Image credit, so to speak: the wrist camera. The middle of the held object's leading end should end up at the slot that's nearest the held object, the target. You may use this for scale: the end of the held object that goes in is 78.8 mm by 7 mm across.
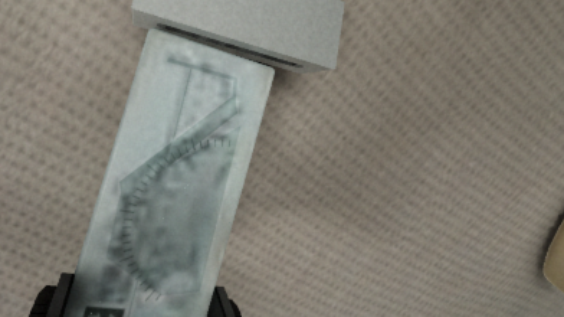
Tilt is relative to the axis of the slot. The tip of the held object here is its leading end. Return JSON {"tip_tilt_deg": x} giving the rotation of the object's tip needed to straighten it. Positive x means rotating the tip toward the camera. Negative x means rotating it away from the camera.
{"tip_tilt_deg": -6.6}

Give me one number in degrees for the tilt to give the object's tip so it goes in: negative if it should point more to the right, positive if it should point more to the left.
+3.9°

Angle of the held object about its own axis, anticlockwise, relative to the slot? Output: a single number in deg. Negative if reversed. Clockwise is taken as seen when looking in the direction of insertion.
-2.4

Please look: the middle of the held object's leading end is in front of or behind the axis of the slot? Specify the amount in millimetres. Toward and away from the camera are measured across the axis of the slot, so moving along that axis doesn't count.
Hard to tell from this view: somewhere between 3.0 mm in front and 11.0 mm behind. I'd look again from closer, or from another side.
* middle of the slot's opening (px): (233, 47)
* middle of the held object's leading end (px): (215, 48)
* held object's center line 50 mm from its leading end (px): (190, 132)
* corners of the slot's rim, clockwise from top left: (166, 25), (298, 64), (291, 65), (164, 28)
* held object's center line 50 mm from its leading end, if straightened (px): (195, 136)
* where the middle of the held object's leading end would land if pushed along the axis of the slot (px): (216, 44)
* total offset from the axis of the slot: 10.0 mm
